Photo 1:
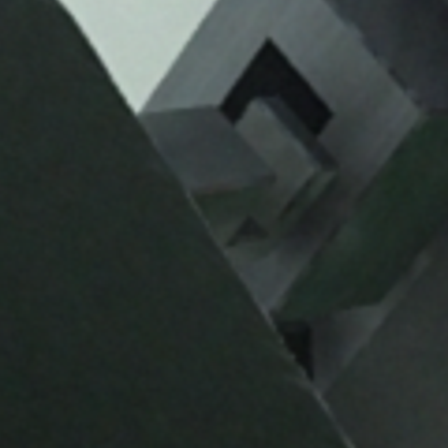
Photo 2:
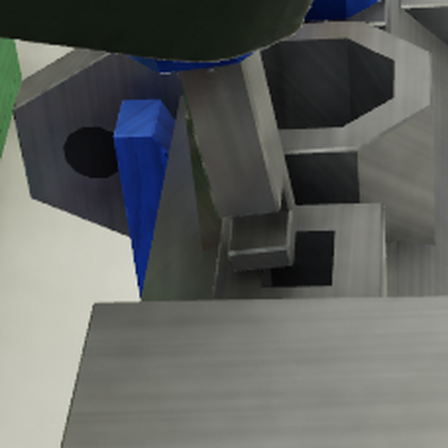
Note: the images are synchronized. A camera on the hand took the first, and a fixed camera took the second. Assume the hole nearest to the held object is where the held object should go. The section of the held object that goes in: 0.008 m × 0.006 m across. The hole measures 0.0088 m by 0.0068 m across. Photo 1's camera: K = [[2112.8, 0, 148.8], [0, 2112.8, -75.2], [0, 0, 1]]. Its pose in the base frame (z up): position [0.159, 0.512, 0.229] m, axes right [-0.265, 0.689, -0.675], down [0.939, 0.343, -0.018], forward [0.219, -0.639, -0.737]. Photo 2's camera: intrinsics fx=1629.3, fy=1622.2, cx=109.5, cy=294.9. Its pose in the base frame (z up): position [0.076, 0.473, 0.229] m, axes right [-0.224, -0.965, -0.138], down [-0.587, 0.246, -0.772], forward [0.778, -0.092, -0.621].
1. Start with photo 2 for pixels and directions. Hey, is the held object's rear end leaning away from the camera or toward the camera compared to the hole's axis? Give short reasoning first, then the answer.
If it were straight, the held object would be seen about 53° from end-on
It's seen about 50° from end-on
Its rear end leans 53 - 50 = 3° toward the camera, so its leading end points away from the camera
So: toward
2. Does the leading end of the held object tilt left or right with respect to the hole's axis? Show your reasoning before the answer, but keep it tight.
Leading end at [265, 242]
20 mm back along its center line: [222, 76]
If it were straight, that would be at [247, 65]
The difference has a component of 25.5 px left
At about 11.29 px/mm, that's 25.5 / 11.29 = 2.3 mm
Its rear end leans asin(2.3 / 20) = 7° that way, so its leading end points right
So: right
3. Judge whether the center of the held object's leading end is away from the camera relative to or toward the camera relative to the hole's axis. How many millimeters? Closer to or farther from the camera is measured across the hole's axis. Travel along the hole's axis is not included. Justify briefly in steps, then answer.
Photo 2: leading end at [265, 242], hole at [298, 258]
Photo 1: leading end at [271, 177], hole at [263, 126]
Let g be the gap along the axis, d the offset away from photo 2's camera, and s the offset to the right in photo 2
s ≈ -3.1 mm
In photo 2 it looks 1.8 mm out along the axis: 0.79 g + 0.62 d + 0.01 s = 1.8
In photo 1 it looks 3.0 mm across the axis (down is positive): 0.74 d - 0.67 s = 3.0
Solving: g = 1.3 mm, d = 1.2 mm
So: away, 1.2 mm
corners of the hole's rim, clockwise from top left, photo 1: [268, 34], [336, 114], [257, 218], [194, 138]
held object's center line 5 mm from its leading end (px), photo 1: [225, 185]
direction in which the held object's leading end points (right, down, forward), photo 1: [0.58, 0.00, 0.82]
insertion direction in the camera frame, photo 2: [0.14, 0.77, 0.62]
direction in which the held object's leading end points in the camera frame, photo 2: [0.25, 0.72, 0.65]
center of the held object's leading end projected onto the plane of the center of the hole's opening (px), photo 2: [266, 253]
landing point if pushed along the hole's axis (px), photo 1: [286, 175]
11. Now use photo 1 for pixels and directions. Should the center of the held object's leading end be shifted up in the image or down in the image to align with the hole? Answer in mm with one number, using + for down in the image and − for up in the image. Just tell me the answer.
-3.0
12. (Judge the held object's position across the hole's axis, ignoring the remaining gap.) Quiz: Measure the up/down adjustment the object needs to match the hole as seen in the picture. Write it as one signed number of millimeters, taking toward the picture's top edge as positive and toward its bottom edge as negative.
+3.0 mm
